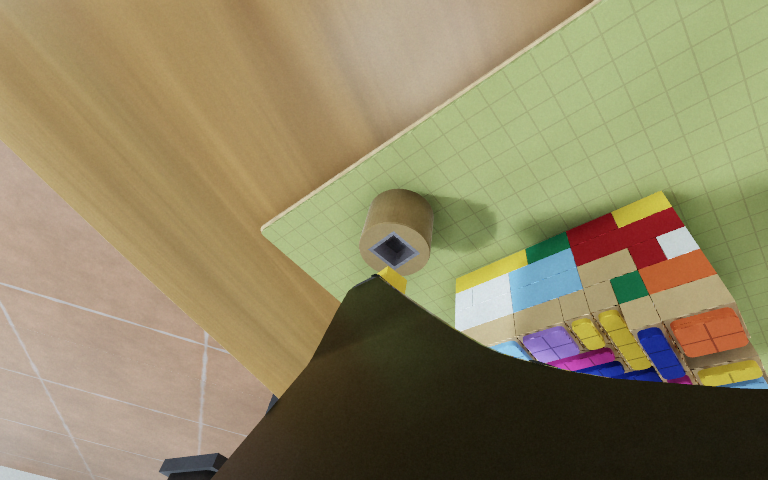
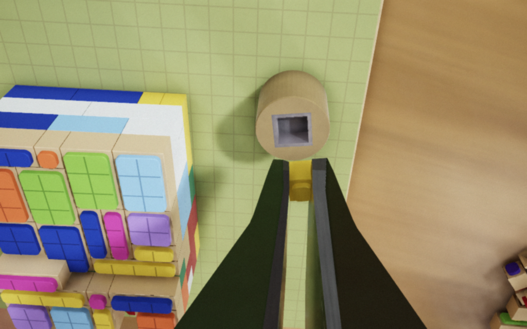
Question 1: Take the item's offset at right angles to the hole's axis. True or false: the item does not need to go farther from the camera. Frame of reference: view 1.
False
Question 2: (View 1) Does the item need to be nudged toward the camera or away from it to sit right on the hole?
Away from it
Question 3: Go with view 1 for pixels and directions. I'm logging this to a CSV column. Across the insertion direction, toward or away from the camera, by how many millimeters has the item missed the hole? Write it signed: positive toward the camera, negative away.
4.7
